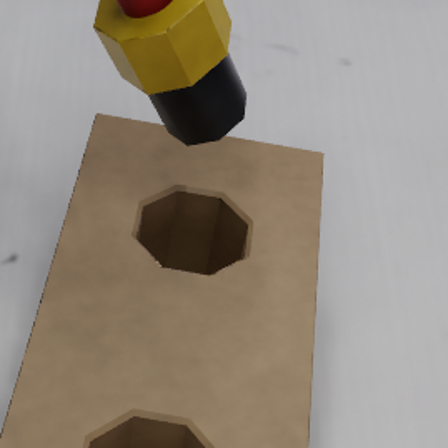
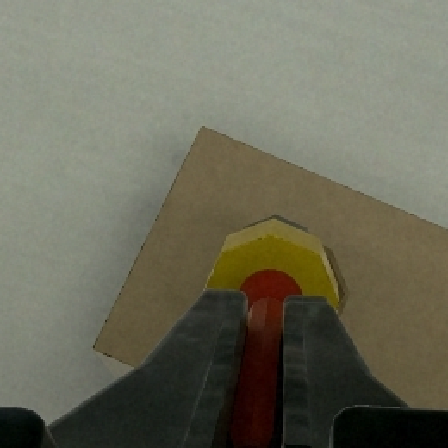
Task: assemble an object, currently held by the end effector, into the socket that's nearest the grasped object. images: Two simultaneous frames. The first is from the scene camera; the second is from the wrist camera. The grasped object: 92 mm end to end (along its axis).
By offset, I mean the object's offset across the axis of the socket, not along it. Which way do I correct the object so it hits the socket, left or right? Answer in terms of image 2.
right
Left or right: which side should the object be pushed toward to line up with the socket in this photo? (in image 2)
right
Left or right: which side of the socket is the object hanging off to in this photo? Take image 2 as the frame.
left
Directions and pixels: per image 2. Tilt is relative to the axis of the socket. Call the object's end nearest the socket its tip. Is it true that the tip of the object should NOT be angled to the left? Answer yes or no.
no
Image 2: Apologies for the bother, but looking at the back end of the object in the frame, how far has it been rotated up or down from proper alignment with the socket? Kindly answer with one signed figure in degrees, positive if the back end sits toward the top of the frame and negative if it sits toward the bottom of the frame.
-28°
